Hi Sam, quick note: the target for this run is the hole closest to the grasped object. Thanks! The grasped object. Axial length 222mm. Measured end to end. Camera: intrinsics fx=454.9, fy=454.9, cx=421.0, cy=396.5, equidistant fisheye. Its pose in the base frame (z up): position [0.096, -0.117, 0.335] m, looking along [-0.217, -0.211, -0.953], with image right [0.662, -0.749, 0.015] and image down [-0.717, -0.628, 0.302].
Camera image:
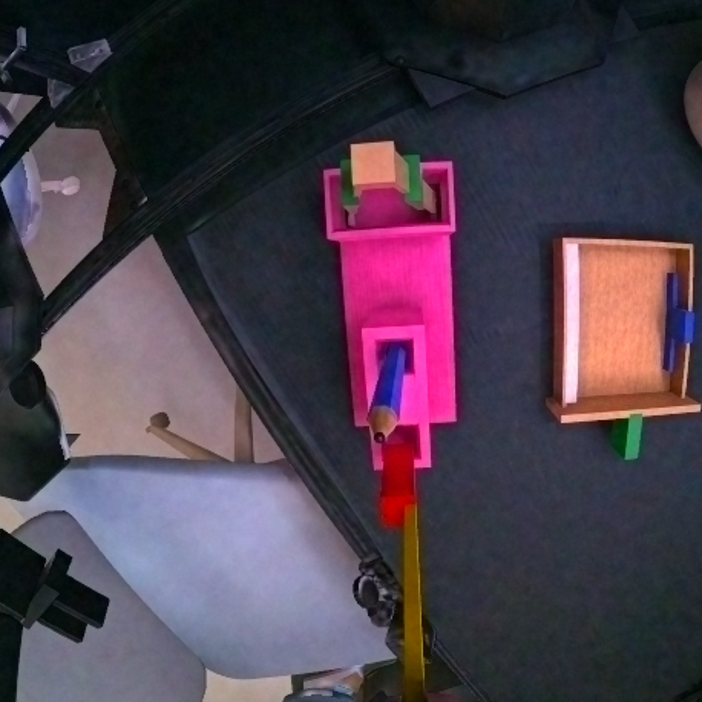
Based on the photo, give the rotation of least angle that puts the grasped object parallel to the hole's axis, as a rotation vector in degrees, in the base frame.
[0, -2, 0]
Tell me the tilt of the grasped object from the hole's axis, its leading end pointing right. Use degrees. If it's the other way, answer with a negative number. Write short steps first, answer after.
Leading end at (400, 456)
50 mm back along its center line: (399, 500)
If it were straight, that would be at (397, 502)
The difference has a component of 1.8 px right
At about 2.2 px/mm, that's 1.8 / 2.2 = 0.8 mm
Its tail end leans asin(0.8 / 50) = 1° that way, so its leading end points left
Final answer: -1
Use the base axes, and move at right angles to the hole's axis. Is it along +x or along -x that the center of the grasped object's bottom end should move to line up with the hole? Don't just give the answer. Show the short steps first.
Move right ≈ -0.3 mm, along [0.60, -0.80, 0.00]
Move to the far side ≈ -3.3 mm, along [-0.80, -0.60, 0.00]
x: -0.3 × 0.6 + -3.3 × -0.8 = 2.5 mm
Final answer: +x
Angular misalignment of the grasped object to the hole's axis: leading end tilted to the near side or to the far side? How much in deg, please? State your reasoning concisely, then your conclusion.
Leading end at (400, 456)
50 mm back along its center line: (399, 500)
If it were straight, that would be at (397, 502)
The difference has a component of 2.4 px to the near side
At about 1.87 px/mm, that's 2.4 / 1.87 = 1.3 mm
Its tail end leans asin(1.3 / 50) = 1° that way, so its leading end points to the far side
Final answer: far side, 1 degree
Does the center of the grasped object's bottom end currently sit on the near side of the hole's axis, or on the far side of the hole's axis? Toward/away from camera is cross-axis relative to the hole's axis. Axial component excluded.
far side
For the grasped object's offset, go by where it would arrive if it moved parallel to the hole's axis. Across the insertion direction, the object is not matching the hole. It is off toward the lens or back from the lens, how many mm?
Back from the lens, 3.3 mm.
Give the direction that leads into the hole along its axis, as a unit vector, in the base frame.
[0.00, 0.00, -1.00]
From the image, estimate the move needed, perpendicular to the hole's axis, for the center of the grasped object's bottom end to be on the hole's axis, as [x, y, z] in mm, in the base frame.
[2.4, 2.3, 0.0]
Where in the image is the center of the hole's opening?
(400, 442)
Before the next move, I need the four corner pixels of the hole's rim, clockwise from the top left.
(380, 425), (418, 423), (420, 458), (383, 460)
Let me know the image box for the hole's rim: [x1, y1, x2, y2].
[380, 423, 420, 460]
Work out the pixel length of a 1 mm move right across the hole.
1.7
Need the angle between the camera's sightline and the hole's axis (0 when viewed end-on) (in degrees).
23 degrees
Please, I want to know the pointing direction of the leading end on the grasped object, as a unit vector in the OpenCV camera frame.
[-0.03, -0.28, 0.96]
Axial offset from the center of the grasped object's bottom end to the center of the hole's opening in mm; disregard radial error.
11.6 mm
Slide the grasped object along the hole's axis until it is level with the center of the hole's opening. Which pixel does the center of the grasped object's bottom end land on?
(400, 447)
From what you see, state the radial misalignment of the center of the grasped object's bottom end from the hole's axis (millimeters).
3.3 mm
